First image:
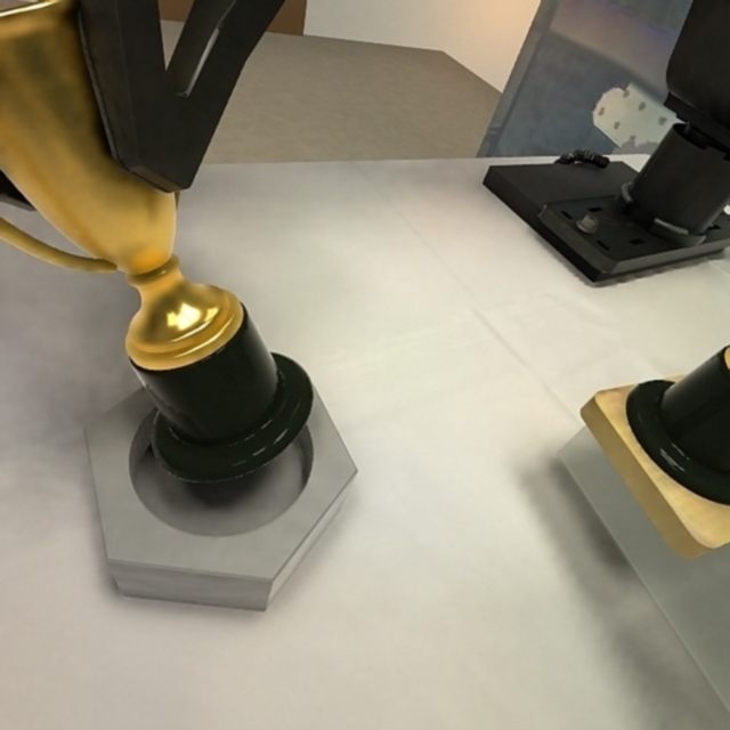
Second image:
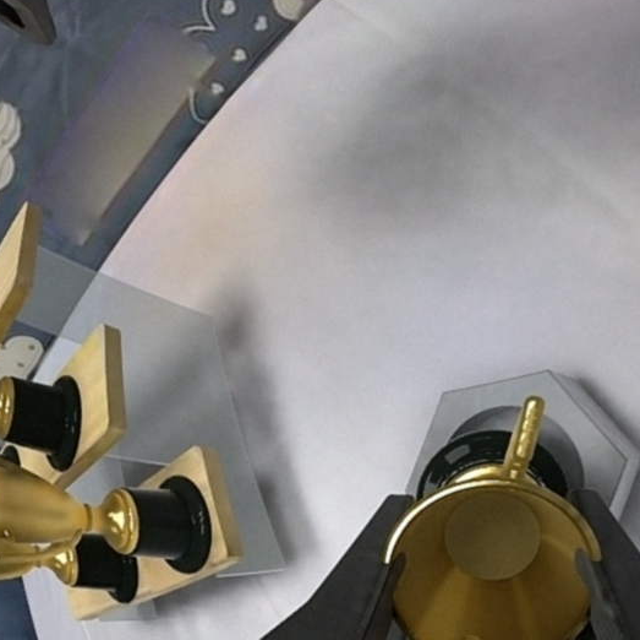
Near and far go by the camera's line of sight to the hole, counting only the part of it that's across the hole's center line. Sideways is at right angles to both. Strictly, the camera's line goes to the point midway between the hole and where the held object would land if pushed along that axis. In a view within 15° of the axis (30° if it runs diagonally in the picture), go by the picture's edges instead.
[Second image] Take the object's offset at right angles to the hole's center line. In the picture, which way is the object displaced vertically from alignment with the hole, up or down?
Down
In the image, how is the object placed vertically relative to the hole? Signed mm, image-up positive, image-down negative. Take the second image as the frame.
-6.1 mm
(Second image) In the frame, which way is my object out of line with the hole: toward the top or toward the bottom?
bottom
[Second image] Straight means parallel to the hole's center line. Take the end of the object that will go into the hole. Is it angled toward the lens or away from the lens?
Away from the lens
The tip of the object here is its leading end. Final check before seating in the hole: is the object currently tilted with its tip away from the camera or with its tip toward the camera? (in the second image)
It is tilted with its tip 23.9° away from the camera.
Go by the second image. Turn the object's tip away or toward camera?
toward
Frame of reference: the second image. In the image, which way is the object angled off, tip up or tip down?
Tip up
